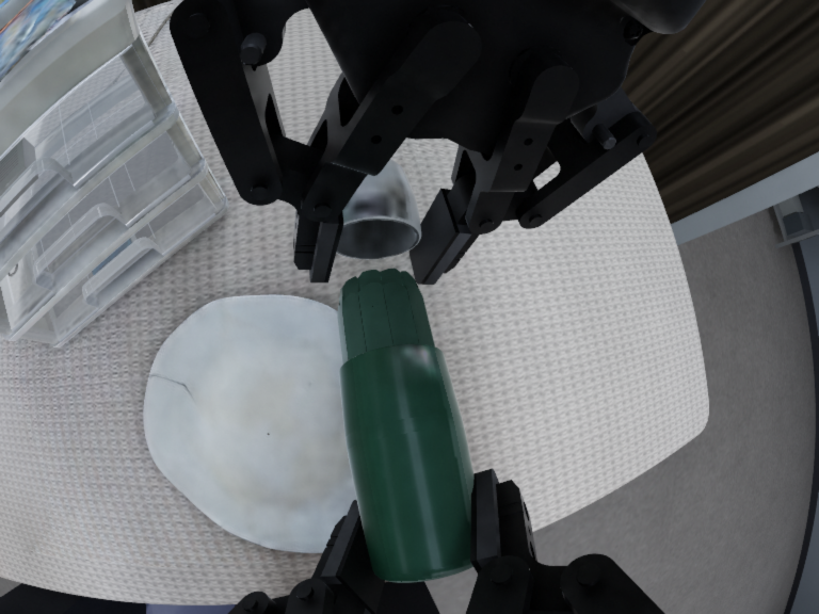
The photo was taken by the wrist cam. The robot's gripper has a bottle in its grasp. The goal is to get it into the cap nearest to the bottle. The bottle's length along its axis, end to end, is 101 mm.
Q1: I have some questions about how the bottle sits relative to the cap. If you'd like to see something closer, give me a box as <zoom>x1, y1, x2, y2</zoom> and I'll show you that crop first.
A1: <zoom>160, 144, 630, 614</zoom>
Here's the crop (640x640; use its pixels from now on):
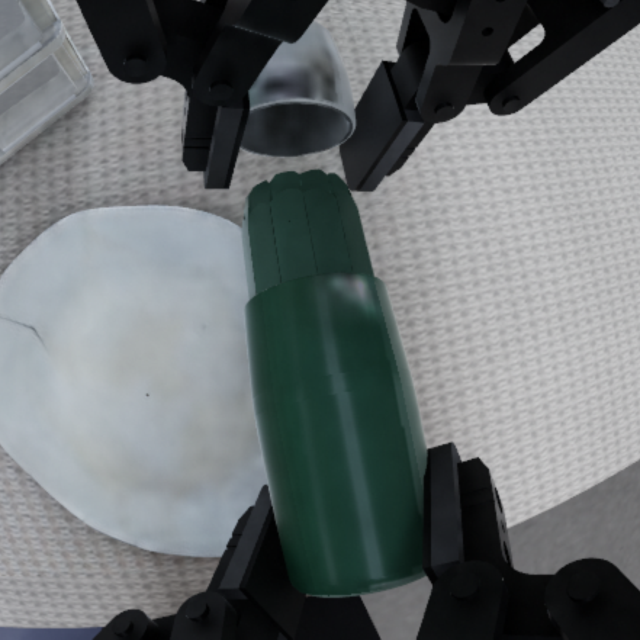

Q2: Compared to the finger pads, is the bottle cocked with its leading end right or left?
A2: Right

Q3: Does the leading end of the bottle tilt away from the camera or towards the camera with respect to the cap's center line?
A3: Away

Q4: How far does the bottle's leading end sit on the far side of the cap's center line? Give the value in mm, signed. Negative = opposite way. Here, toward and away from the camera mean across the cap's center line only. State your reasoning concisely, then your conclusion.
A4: Leading end at x=296, y=198, cap at x=291, y=132
Gap along the axis ≈ 21.0 mm
Pushed straight in, it lands at x=292, y=132
Its miss has a component of 0.2 px away from the camera
Scale that way ≈ 1.48 px/mm
Offset = 0.2 / 1.48 = 0.1 mm
Answer: 0.1

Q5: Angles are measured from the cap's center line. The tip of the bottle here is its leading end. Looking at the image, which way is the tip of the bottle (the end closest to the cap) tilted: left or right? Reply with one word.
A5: left

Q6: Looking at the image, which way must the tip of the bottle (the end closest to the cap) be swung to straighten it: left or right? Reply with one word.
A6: right

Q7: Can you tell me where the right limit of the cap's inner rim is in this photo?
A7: x=349, y=128

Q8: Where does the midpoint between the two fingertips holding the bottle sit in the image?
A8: x=367, y=506

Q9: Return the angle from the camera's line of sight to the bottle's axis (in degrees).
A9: 58°

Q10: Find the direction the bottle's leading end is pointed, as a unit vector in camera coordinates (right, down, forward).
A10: [-0.19, -0.86, 0.47]

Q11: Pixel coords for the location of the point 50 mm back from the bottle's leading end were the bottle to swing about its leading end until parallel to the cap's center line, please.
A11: x=311, y=378
